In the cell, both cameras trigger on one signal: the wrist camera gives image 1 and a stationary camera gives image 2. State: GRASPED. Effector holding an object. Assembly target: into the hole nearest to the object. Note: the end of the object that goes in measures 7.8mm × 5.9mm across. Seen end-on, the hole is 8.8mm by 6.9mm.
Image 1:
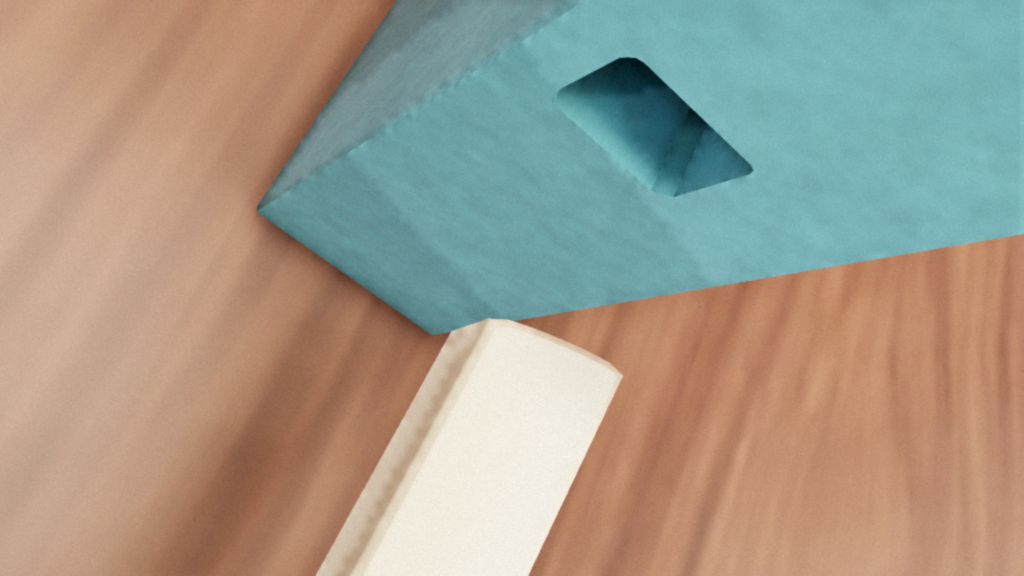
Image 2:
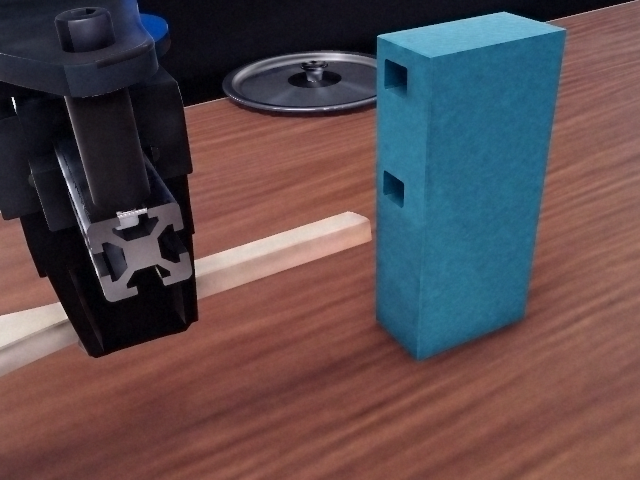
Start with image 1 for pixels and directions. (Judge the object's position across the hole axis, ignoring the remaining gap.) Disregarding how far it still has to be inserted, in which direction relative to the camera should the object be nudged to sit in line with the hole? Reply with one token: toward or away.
toward
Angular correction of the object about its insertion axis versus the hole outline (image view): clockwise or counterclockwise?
clockwise
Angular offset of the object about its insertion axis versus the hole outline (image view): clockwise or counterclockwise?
counterclockwise
